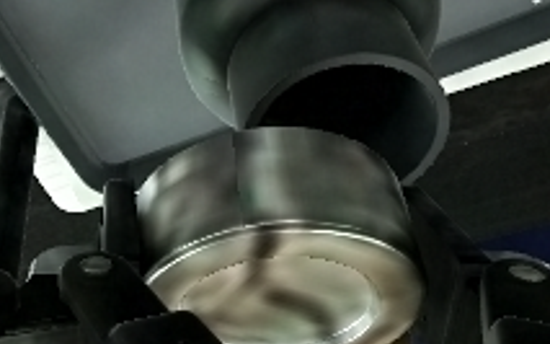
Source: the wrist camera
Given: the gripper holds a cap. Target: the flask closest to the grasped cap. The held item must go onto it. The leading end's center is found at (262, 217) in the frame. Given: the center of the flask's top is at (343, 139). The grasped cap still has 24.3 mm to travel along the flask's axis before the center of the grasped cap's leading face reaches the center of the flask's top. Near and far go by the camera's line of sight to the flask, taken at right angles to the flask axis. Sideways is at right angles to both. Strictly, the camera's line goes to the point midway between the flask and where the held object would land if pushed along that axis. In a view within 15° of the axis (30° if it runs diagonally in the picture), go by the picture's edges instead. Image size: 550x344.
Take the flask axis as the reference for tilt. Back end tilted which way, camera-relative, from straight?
Away from the camera.

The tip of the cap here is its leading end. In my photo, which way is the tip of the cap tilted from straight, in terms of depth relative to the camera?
Toward the camera

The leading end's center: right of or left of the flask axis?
left

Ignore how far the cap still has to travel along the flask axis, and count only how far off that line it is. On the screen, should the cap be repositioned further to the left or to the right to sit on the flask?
It should be repositioned further to the right.

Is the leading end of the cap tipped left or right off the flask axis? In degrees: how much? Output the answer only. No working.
right, 3.1 deg
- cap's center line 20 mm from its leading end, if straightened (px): (277, 291)
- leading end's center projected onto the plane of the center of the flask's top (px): (247, 144)
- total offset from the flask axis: 22 mm
